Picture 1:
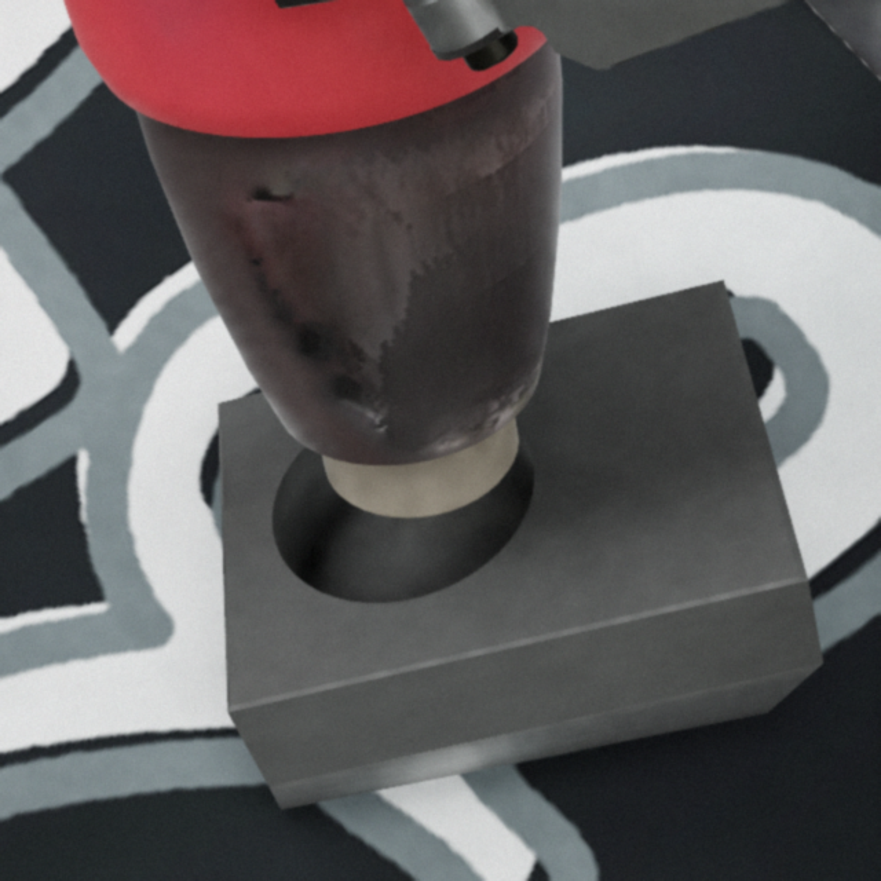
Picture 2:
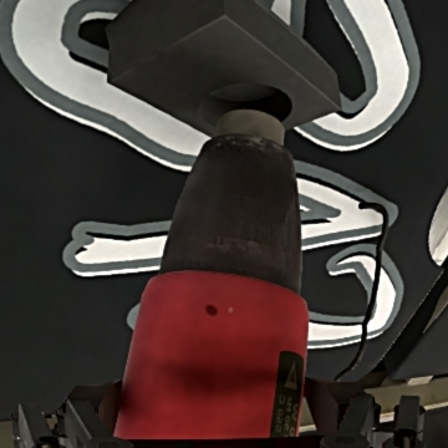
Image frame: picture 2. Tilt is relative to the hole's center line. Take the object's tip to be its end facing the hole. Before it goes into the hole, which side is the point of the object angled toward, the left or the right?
It's angled toward the right.
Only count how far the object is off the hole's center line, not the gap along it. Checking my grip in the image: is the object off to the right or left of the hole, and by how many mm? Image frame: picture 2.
Right, 1.9 mm
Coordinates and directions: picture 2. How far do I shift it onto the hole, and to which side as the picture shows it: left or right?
1.9 mm to the left
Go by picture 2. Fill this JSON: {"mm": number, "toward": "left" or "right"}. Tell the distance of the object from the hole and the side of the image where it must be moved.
{"mm": 1.9, "toward": "left"}
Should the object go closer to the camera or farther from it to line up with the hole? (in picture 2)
Farther
